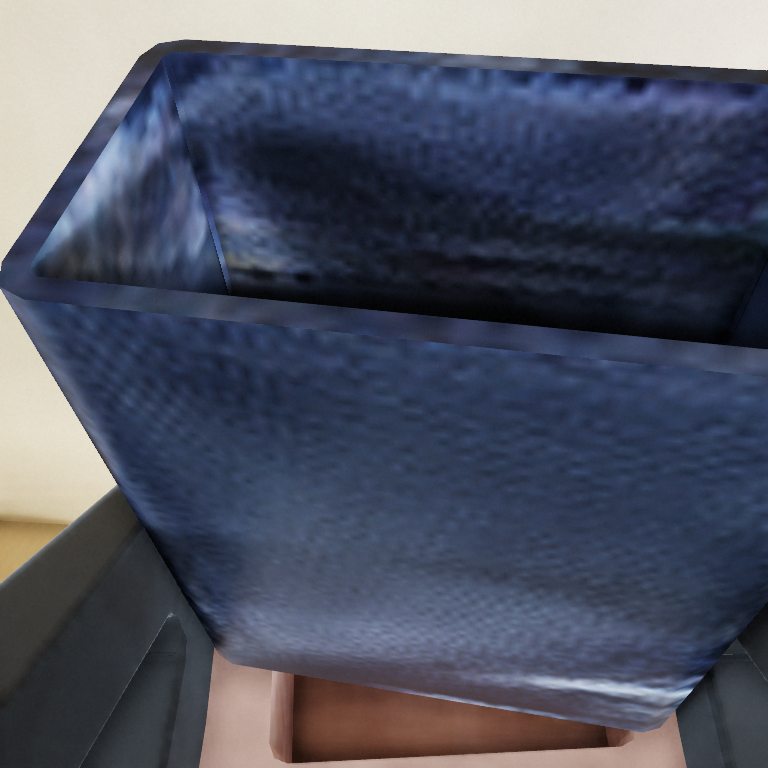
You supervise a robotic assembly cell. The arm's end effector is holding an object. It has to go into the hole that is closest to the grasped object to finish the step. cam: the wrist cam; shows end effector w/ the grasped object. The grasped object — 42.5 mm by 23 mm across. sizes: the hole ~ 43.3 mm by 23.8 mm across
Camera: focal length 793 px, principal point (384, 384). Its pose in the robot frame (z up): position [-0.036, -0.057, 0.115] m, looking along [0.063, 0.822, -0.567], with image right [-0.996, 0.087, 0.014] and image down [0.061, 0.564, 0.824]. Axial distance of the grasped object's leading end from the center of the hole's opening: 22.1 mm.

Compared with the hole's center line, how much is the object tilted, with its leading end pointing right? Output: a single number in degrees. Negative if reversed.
-1

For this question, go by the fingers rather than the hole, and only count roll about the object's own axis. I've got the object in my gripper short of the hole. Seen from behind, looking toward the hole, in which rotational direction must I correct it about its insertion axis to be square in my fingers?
Counter-clockwise

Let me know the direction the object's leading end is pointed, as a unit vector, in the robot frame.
[0.05, 1.00, 0.06]

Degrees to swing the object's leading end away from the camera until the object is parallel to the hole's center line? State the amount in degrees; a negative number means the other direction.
3

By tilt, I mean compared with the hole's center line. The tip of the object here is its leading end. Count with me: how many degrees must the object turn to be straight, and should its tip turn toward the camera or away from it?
3 degrees, away from the camera.

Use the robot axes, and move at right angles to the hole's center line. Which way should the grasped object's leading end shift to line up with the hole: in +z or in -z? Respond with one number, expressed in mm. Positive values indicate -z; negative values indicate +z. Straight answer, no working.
-0.4

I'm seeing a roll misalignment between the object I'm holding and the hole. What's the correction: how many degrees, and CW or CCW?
12° CCW

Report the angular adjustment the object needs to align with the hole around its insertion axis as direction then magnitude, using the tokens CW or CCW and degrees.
CCW 12

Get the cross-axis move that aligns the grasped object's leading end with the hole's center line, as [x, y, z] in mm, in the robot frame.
[-0.1, 0.0, 0.4]

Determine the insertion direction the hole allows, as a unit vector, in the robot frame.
[0.03, 1.00, 0.00]

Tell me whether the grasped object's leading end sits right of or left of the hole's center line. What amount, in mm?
Left, 0.1 mm
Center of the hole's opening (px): (445, 651)
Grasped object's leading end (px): (445, 585)
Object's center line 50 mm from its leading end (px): (463, 190)
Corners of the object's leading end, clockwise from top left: (273, 464), (656, 514), (665, 739), (212, 663)
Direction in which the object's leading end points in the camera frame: [0.04, 0.61, 0.79]
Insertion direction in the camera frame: [0.06, 0.57, 0.82]
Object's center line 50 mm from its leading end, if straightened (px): (452, 230)
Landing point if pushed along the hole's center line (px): (444, 648)
